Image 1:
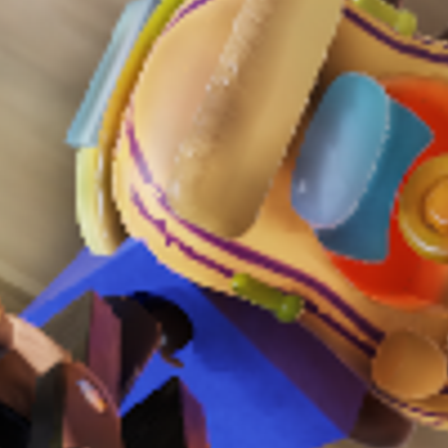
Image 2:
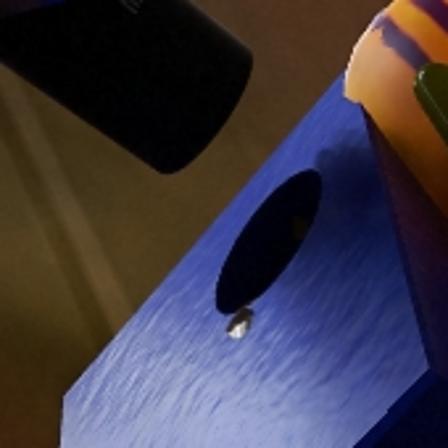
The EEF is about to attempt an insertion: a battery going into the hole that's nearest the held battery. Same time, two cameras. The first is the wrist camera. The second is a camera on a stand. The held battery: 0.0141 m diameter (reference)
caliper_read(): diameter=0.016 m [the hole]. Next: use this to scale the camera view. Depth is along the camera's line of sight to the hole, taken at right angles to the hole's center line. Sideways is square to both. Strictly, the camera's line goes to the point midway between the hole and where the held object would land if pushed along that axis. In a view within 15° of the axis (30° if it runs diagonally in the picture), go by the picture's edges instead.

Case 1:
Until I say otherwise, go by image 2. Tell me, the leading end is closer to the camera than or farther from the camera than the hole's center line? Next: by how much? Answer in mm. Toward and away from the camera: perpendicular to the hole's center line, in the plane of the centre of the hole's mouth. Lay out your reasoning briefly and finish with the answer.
Image 2: leading end at (208, 113), hole at (267, 241)
Image 1: leading end at (127, 323), hole at (155, 323)
Let g be the gap along the axis, d the offset away from image 2's camera, and s the offset downward in image 2
s ≈ -6.5 mm
In image 2 it looks 9.9 mm out along the axis: 0.95 g + 0.3 d + 0.01 s = 9.9
In image 1 it looks -4.4 mm across the axis (right is positive): -1.0 d = -4.4
Solving: g = 9.1 mm, d = 4.4 mm
Answer: 4.4 mm farther
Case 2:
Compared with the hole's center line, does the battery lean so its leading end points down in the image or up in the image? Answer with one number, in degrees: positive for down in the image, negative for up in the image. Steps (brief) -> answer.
Leading end at (208, 113)
10 mm back along its center line: (103, 35)
If it were straight, that would be at (103, 36)
The difference has a component of 0.7 px up in the image
At about 11.61 px/mm, that's 0.7 / 11.61 = 0.1 mm
Its rear end leans asin(0.1 / 10) = 1° that way, so its leading end points down in the image
Answer: +1
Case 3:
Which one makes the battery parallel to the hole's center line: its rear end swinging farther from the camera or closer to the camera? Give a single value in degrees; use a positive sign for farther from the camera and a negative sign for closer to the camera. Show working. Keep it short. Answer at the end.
If it were straight, the battery would be seen about 76° from end-on
It's seen about 77° from end-on
Its rear end leans 77 - 76 = 1° farther from the camera, so its leading end points closer to the camera
Answer: -1
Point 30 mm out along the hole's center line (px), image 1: (85, 435)
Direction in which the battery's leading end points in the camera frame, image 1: [0.46, -0.53, 0.71]
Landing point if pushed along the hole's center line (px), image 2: (294, 175)
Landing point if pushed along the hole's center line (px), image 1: (147, 291)
